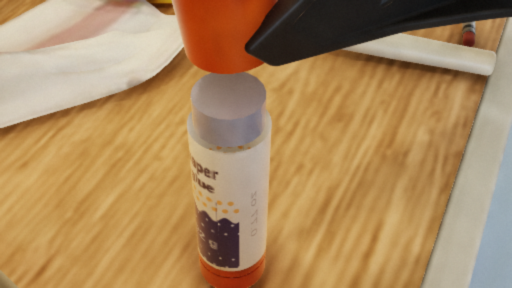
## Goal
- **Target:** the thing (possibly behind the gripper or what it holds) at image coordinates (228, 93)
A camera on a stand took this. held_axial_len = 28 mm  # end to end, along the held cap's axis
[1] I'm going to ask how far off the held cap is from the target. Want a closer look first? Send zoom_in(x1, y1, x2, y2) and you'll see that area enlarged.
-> zoom_in(180, 0, 390, 210)
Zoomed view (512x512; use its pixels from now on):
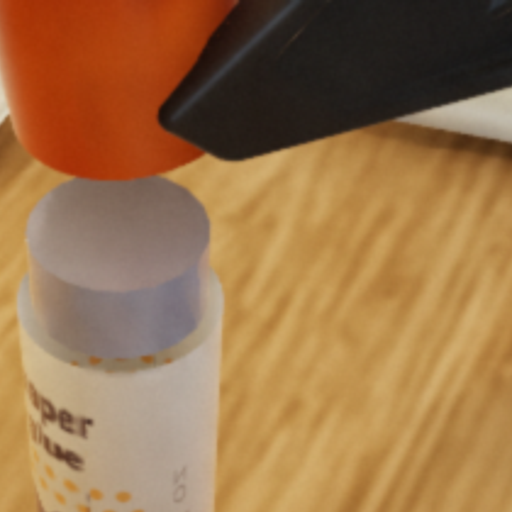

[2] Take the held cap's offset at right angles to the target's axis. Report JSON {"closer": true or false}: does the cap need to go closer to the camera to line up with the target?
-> {"closer": true}

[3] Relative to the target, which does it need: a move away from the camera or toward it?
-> toward

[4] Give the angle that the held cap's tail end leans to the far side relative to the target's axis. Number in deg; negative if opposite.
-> -3.1

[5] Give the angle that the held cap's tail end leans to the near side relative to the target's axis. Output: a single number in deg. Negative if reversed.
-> 3.1

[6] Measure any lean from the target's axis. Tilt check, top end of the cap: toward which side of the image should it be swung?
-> Right

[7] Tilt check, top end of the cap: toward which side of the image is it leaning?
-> Left
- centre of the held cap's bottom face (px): (131, 98)
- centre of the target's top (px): (118, 228)
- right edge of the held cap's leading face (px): (252, 83)
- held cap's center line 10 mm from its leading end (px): (116, 25)
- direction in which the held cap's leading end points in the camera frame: [0.13, 0.65, 0.75]
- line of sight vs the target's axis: 49.0°
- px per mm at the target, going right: 8.5
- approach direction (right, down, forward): [-0.01, 0.70, 0.71]
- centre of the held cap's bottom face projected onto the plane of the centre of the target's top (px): (133, 222)
